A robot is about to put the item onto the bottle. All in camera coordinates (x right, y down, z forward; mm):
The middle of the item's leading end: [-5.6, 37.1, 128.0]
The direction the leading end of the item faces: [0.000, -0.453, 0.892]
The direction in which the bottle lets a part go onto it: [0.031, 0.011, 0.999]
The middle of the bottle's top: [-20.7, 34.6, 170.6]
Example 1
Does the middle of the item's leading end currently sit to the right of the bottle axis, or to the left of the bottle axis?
Right

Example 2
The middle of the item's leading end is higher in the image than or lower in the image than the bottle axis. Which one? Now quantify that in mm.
3 mm lower

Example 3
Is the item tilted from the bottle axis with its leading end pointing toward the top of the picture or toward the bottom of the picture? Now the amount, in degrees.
28° up

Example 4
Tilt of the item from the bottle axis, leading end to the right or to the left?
Left
